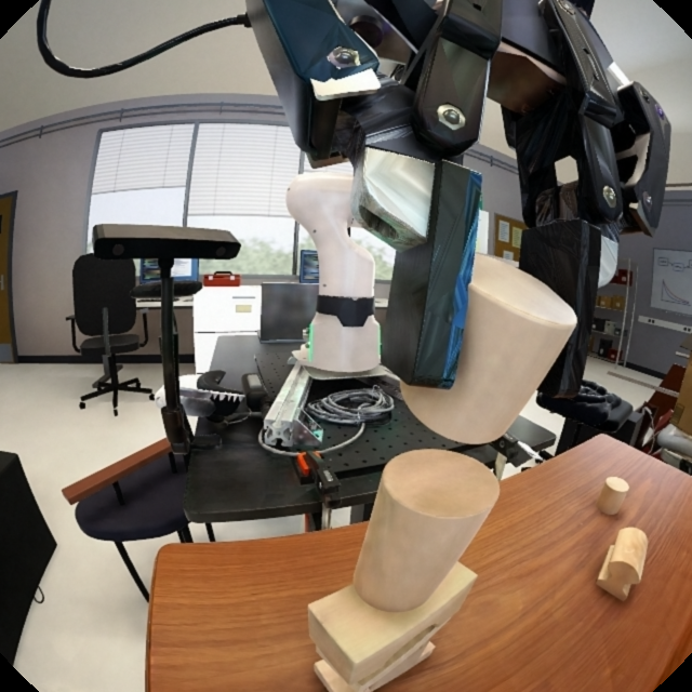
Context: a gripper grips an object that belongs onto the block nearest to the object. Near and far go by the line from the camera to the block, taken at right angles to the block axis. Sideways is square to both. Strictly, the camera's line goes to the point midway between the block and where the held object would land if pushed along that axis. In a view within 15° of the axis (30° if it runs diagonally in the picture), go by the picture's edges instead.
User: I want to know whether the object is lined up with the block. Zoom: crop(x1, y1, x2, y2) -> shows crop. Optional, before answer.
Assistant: crop(270, 210, 640, 580)
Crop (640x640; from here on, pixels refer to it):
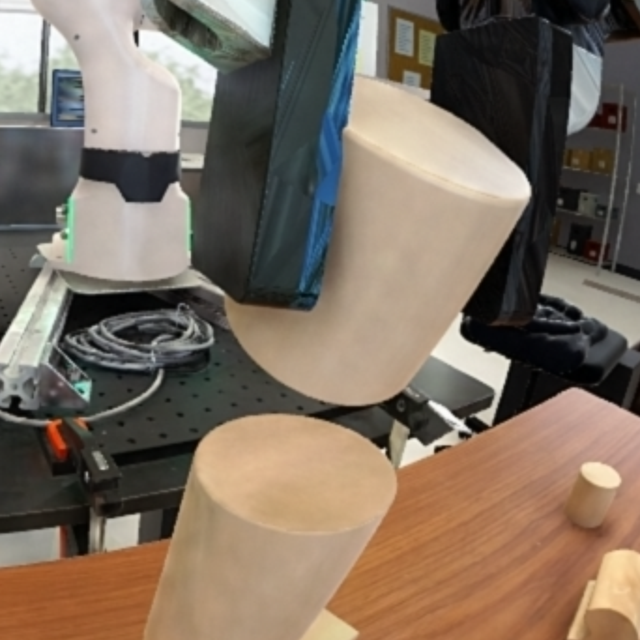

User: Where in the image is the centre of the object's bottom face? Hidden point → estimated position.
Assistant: [323, 323]

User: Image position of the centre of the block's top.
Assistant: [297, 463]

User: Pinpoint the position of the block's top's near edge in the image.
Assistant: [281, 529]

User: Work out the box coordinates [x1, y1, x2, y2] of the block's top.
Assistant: [193, 412, 398, 531]

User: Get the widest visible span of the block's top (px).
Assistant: 206 px

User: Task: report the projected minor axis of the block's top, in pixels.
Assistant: 116 px

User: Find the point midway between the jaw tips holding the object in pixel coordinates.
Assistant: [365, 300]

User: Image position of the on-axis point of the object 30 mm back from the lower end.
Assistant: [422, 125]

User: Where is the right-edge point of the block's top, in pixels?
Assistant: [398, 479]

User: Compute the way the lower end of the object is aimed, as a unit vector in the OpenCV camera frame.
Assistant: [-0.19, 0.79, 0.58]

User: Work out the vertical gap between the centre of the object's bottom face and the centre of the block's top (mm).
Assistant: 22 mm

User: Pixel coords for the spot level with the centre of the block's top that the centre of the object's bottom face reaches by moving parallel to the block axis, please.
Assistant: [296, 460]

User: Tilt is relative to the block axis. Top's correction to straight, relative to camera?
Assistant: 19° away from the camera.

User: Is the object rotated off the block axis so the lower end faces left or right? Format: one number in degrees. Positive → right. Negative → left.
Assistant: -16

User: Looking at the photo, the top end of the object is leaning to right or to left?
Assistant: right

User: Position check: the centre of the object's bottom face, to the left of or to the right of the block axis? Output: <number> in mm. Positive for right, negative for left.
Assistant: 0

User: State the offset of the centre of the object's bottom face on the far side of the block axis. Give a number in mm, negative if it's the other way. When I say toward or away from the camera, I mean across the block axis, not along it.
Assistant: 1
